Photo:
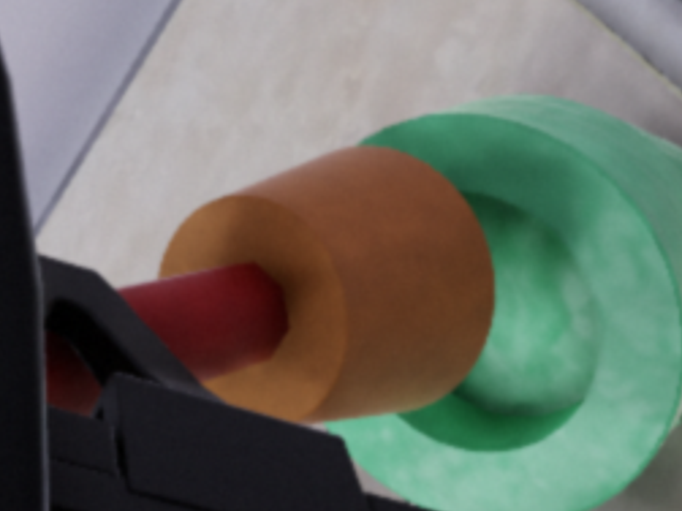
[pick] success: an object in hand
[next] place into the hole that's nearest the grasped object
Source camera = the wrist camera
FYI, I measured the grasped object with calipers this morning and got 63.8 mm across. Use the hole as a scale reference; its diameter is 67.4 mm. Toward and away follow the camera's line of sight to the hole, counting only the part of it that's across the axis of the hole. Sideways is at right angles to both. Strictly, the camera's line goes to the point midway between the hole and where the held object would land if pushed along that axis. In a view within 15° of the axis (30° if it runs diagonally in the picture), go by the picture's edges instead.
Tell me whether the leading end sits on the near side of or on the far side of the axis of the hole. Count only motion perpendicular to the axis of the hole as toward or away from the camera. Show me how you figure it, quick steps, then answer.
Leading end at (370, 278), hole at (465, 322)
Gap along the axis ≈ 28.3 mm
Pushed straight in, it lands at (415, 254)
Its miss has a component of 5.2 px to the far side
Scale that way ≈ 3.53 px/mm
Offset = 5.2 / 3.53 = 1.5 mm
Answer: Far side

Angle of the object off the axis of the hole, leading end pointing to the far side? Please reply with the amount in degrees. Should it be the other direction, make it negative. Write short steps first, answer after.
Leading end at (370, 278)
50 mm back along its center line: (251, 310)
If it were straight, that would be at (268, 332)
The difference has a component of 3.6 px to the far side
At about 4.06 px/mm, that's 3.6 / 4.06 = 0.9 mm
Its back end leans asin(0.9 / 50) = 1° that way, so its leading end points to the near side
Answer: -1

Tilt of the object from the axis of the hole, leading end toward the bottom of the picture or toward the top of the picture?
Down
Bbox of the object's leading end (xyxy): [259, 145, 495, 412]
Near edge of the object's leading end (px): (473, 211)
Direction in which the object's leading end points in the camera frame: [0.59, -0.02, 0.80]
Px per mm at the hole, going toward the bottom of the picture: 4.1
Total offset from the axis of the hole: 21.1 mm
